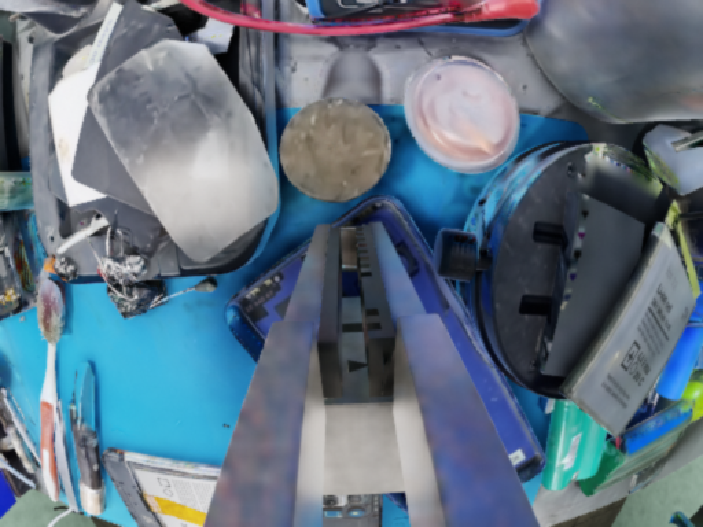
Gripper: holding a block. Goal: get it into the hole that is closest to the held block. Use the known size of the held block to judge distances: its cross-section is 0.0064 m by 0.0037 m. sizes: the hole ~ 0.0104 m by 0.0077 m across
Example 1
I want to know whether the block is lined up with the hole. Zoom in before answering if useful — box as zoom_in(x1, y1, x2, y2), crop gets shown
zoom_in(250, 230, 440, 420)
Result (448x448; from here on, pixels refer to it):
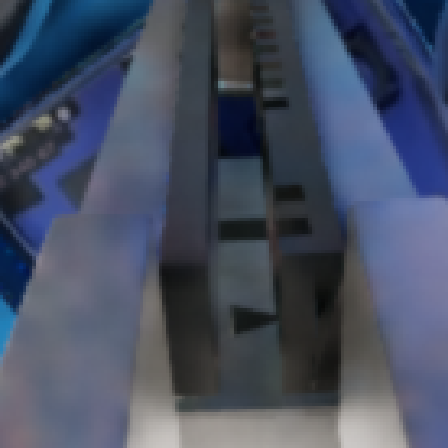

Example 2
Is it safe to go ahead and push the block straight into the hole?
Not yet. Twist the block 7° anticlockwise, as seen from its rear end. Then slide it straight in.

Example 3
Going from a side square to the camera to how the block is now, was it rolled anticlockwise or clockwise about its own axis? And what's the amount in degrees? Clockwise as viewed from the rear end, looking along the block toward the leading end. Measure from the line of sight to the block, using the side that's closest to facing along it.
Can't tell exactly from this view: somewhere between 16° clockwise and 14° anticlockwise. A closer look or another angle would help.

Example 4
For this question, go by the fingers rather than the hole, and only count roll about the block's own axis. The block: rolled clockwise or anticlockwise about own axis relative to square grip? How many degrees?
Can't tell exactly from this view: probably between 32° clockwise and 3° clockwise. I'd look again from closer, or from another side.
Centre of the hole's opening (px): [246, 229]
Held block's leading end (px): [239, 95]
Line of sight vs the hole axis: 68°
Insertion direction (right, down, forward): [0.04, 0.98, 0.19]
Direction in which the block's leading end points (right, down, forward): [0.04, 0.98, 0.18]

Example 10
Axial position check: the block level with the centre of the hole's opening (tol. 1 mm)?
No
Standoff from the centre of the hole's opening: 17.3 mm
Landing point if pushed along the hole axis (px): [244, 227]
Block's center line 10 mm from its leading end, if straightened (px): [236, 15]
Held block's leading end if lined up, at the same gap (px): [241, 97]
